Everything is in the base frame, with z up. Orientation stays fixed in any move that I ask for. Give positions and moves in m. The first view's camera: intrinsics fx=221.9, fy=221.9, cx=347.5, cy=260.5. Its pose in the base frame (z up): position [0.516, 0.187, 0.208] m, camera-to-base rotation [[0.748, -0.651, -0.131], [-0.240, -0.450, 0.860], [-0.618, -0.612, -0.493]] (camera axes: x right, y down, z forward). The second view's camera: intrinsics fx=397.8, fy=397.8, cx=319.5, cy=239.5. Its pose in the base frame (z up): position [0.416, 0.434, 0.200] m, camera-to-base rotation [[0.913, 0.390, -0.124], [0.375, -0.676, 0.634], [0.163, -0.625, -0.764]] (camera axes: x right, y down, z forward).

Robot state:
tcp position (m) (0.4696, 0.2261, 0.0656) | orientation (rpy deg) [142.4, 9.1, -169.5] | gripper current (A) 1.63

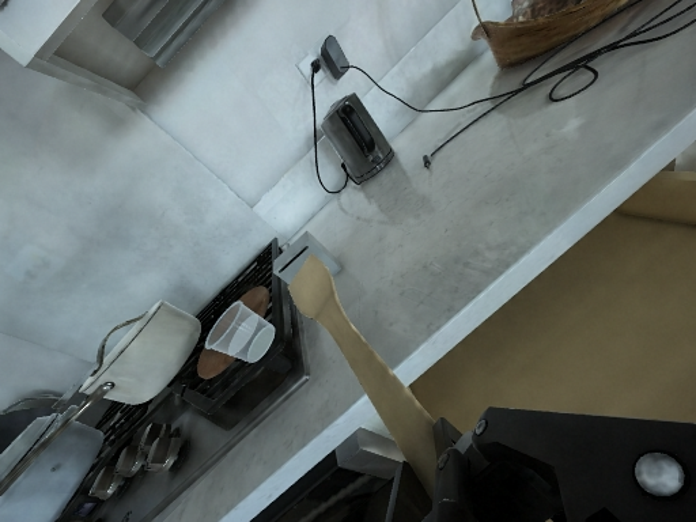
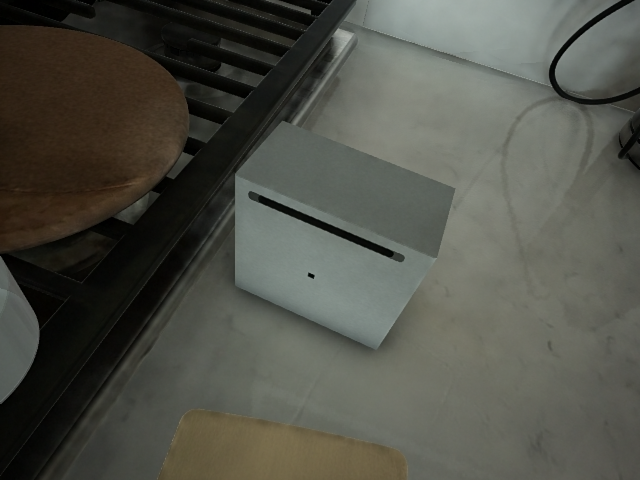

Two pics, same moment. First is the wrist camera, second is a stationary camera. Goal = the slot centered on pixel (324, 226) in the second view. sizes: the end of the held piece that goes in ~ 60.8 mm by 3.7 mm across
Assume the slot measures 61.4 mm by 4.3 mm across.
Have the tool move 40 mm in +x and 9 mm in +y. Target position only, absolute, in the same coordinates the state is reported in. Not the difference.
(0.5096, 0.2351, 0.0656)

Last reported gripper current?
1.63 A
